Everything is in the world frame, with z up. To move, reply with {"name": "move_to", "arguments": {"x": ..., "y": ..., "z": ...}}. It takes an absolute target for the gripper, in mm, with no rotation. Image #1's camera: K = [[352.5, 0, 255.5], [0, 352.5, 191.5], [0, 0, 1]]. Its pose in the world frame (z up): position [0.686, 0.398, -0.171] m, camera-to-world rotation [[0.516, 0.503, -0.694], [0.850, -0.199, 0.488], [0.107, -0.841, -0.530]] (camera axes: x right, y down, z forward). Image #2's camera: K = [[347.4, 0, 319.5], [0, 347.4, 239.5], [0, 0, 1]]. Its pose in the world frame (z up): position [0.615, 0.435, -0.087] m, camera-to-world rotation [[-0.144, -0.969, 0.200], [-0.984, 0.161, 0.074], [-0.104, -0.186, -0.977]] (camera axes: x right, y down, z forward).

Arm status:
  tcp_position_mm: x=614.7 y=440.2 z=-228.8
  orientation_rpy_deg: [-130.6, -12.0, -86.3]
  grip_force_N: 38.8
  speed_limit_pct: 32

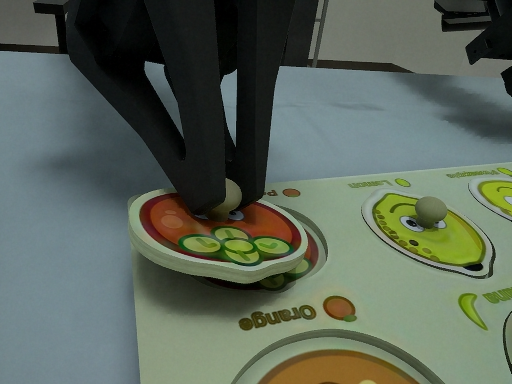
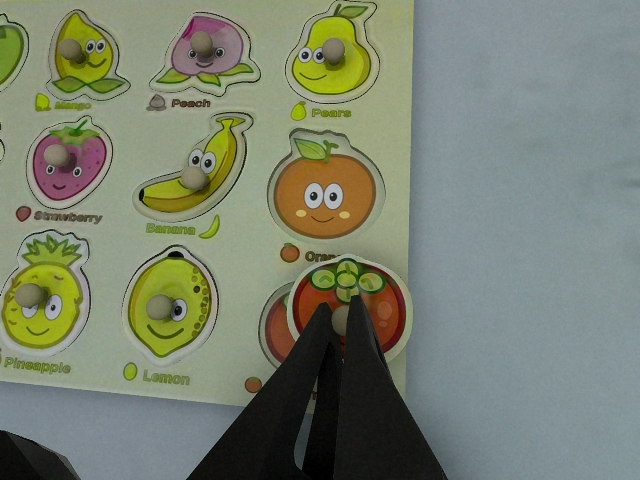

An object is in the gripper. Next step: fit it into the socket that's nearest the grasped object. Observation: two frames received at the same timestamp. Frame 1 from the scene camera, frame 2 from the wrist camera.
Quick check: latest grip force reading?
38.8 N
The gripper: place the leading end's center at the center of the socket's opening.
{"name": "move_to", "arguments": {"x": 608.2, "y": 456.7, "z": -242.7}}
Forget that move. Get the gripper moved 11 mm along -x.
{"name": "move_to", "arguments": {"x": 603.7, "y": 440.2, "z": -228.8}}
